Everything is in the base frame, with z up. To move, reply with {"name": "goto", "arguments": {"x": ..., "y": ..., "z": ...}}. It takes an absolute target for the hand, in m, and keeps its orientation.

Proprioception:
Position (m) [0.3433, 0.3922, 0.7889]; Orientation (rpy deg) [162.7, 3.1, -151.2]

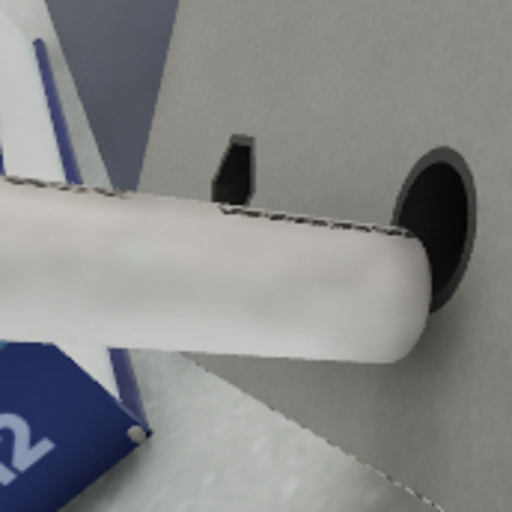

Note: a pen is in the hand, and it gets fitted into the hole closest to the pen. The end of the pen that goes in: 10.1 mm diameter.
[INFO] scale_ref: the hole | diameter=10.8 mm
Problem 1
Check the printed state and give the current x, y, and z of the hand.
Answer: [0.3433, 0.3922, 0.7889]

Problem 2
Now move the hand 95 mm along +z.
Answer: {"name": "goto", "arguments": {"x": 0.3433, "y": 0.3922, "z": 0.8839}}
